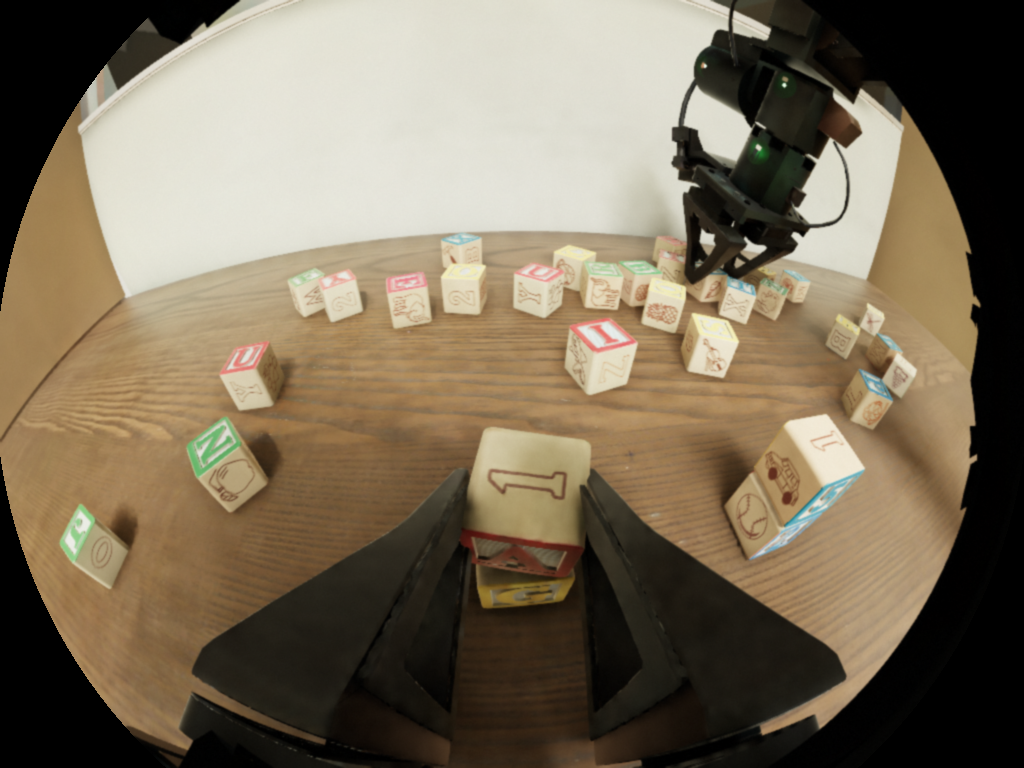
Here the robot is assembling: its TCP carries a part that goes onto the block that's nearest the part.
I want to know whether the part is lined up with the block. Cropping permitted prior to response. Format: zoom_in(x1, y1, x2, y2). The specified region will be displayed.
zoom_in(420, 400, 650, 630)
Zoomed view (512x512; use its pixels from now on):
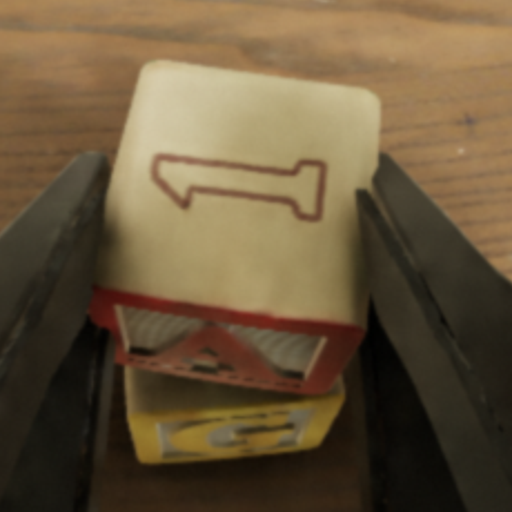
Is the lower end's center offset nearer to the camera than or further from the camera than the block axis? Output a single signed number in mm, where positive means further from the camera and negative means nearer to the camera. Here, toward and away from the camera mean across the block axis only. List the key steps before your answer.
Lower end at (232,281), block at (227,309)
Gap along the axis ≈ 4.0 mm
Pushed straight on, it lands at (231,293)
Its miss has a component of 16.3 px further from the camera
Scale that way ≈ 6.13 px/mm
Offset = 16.3 / 6.13 = 2.7 mm
So: 2.7
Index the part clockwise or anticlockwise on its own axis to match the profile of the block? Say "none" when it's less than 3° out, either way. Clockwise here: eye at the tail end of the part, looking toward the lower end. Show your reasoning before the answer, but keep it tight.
Across its lower end, its midline runs from (131,264) to (333,295)
Matched to the block, that would run from (129,289) to (332,271)
So it's rolled about 15° clockwise
So: Anticlockwise
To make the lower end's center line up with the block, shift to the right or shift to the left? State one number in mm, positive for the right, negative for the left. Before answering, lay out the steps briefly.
Lower end at (232,281), block at (227,309)
Gap along the axis ≈ 4.0 mm
Pushed straight on, it lands at (231,293)
Its miss has a component of 2.3 px to the right
Scale that way ≈ 6.96 px/mm
Offset = 2.3 / 6.96 = 0.3 mm
So: -0.3
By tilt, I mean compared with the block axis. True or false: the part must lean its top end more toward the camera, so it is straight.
False
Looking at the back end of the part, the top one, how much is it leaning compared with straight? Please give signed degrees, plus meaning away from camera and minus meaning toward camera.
-5°
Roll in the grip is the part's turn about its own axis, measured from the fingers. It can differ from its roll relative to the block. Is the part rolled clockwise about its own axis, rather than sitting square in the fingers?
Yes
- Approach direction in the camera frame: [-0.02, 0.76, 0.65]
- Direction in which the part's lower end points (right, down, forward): [-0.02, 0.70, 0.71]
